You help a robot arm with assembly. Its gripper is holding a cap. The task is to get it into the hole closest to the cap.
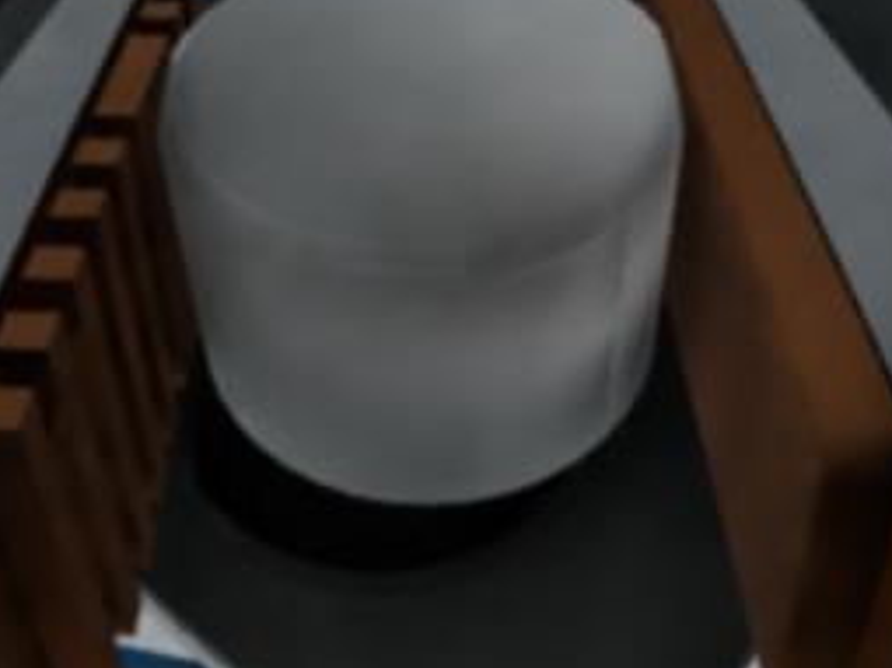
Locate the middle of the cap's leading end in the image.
(429, 315)
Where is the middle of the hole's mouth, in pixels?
(378, 365)
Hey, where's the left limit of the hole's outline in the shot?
(162, 372)
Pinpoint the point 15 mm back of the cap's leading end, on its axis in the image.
(421, 121)
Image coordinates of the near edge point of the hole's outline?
(390, 572)
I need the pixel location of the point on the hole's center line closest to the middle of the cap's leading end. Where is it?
(373, 319)
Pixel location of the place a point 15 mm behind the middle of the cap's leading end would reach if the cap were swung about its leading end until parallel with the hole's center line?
(426, 171)
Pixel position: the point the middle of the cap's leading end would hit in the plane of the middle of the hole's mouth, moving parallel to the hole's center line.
(430, 360)
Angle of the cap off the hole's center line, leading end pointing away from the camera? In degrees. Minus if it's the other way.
-13
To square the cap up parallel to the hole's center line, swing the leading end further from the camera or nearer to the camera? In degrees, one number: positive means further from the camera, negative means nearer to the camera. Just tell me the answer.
13
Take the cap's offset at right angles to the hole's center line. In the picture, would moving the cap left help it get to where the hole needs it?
Yes
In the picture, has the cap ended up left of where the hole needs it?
No
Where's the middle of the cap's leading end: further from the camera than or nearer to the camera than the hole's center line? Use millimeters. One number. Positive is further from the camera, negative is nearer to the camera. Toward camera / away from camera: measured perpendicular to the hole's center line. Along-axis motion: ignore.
0.1
